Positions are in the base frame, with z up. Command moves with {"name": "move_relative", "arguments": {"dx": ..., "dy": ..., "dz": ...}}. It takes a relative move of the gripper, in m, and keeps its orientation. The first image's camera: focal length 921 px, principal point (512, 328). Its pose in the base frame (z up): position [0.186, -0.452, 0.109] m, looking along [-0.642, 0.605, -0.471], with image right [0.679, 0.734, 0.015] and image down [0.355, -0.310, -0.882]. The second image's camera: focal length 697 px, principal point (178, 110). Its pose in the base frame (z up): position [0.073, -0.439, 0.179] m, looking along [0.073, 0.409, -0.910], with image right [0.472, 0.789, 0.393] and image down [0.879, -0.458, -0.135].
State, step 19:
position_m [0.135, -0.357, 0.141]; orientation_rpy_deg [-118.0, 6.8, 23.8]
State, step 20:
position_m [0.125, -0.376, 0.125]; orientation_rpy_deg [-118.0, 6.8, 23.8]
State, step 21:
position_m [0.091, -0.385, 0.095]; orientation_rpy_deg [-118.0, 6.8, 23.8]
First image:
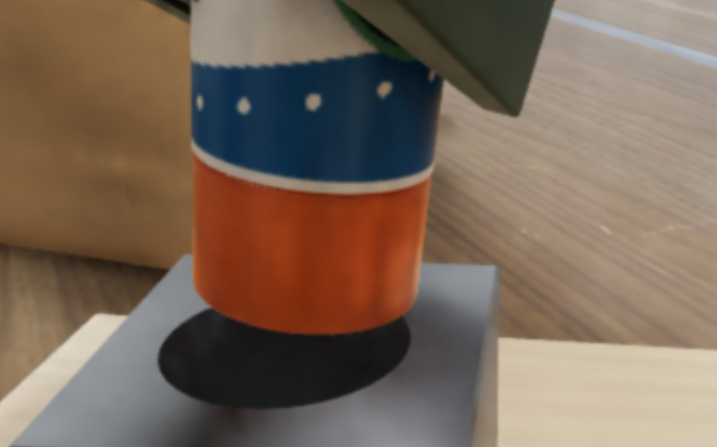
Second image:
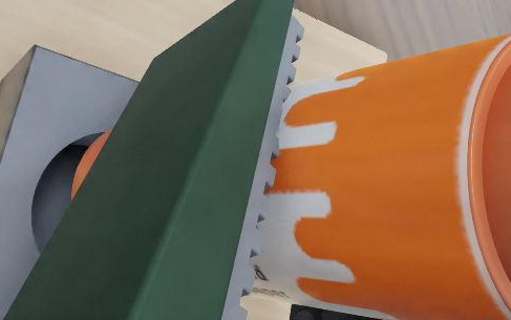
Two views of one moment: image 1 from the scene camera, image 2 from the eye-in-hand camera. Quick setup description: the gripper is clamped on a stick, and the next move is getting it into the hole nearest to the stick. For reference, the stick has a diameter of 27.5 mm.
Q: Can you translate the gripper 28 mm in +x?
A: {"name": "move_relative", "arguments": {"dx": 0.028, "dy": 0.000, "dz": 0.000}}
